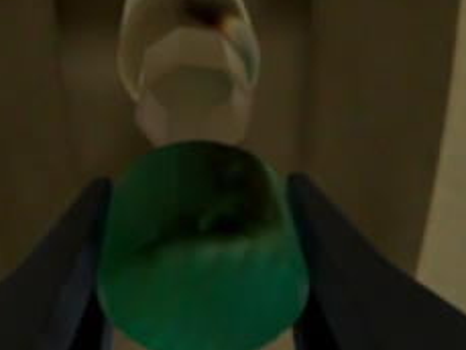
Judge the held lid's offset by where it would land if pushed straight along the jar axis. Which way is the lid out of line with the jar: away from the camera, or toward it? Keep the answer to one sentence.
It is out of line away from the camera.
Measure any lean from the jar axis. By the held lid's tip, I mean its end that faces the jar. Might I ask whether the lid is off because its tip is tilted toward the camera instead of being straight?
No
